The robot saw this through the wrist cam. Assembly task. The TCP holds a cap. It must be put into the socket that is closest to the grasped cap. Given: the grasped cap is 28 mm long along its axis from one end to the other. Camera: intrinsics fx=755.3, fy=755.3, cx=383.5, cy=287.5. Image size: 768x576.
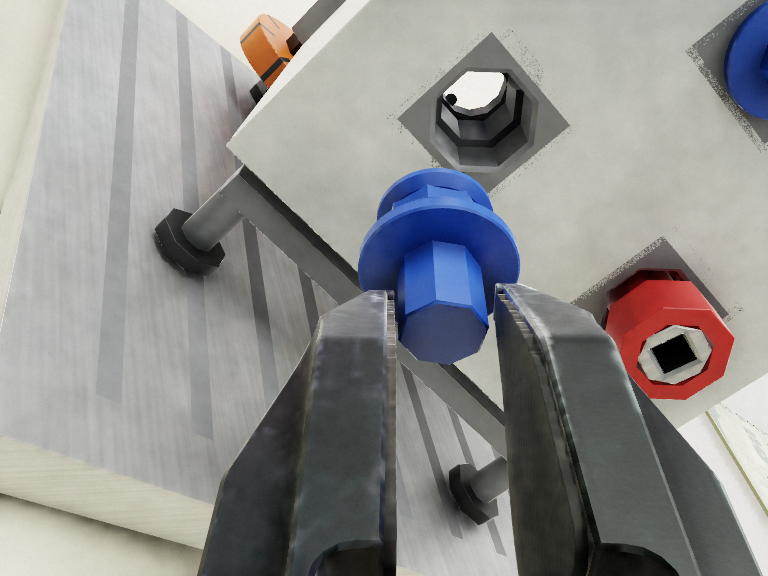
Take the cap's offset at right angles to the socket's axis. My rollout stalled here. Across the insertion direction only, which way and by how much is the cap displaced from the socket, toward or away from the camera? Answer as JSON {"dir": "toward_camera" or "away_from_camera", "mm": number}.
{"dir": "away_from_camera", "mm": 2.2}
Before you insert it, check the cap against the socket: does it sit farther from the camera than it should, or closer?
Farther
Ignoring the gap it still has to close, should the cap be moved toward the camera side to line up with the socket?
Yes
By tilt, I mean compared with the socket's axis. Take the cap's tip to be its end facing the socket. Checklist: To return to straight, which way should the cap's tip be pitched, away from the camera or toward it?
The tip should be pitched 13° away from the camera.
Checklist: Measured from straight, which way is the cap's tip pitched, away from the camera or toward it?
The tip is pitched 13° toward the camera.
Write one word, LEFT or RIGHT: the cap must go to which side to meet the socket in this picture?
RIGHT
